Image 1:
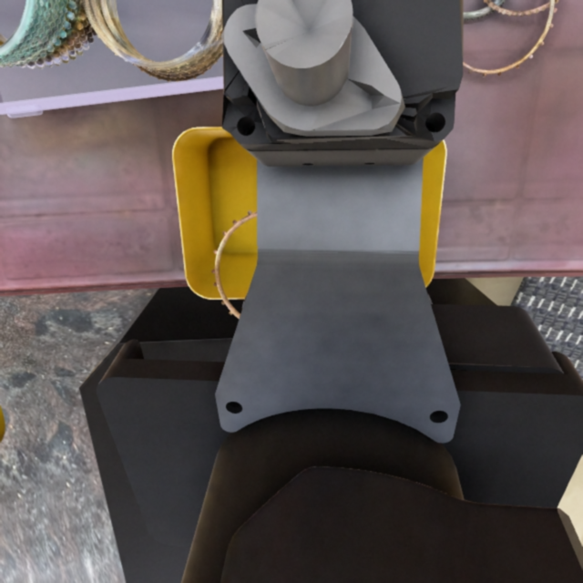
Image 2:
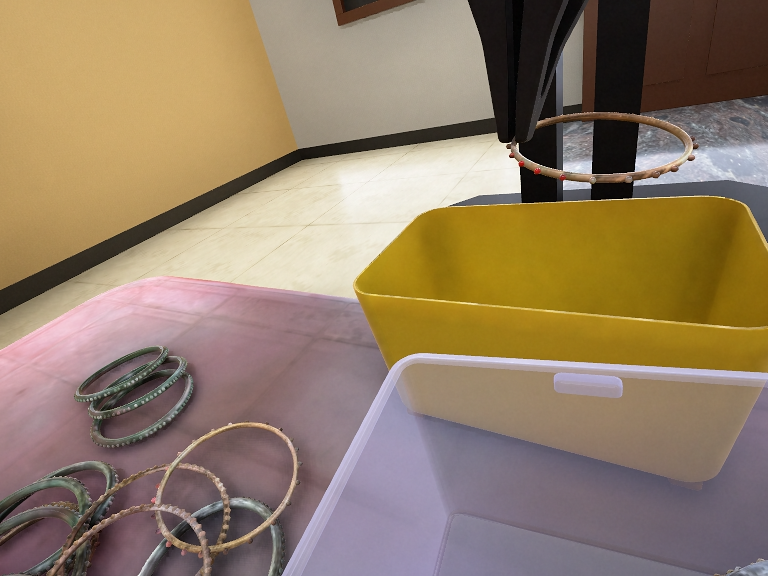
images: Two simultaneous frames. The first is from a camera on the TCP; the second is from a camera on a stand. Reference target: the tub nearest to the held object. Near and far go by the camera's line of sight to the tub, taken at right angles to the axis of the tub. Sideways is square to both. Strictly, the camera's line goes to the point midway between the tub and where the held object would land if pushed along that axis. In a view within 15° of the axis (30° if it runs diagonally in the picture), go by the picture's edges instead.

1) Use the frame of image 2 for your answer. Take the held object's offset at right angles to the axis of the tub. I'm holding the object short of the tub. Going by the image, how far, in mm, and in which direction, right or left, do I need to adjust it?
18.4 mm, left
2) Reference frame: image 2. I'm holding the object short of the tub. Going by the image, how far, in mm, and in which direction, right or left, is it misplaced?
18.4 mm, right
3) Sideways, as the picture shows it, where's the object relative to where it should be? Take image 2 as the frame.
Too far right
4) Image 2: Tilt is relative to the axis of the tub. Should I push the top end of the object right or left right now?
Left
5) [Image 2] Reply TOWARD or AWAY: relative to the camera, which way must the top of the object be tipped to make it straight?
AWAY
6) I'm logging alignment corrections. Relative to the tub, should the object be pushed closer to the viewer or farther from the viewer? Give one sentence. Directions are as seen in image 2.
It should be pushed closer to the viewer.
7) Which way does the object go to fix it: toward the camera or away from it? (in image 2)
Toward the camera, 15.8 mm.
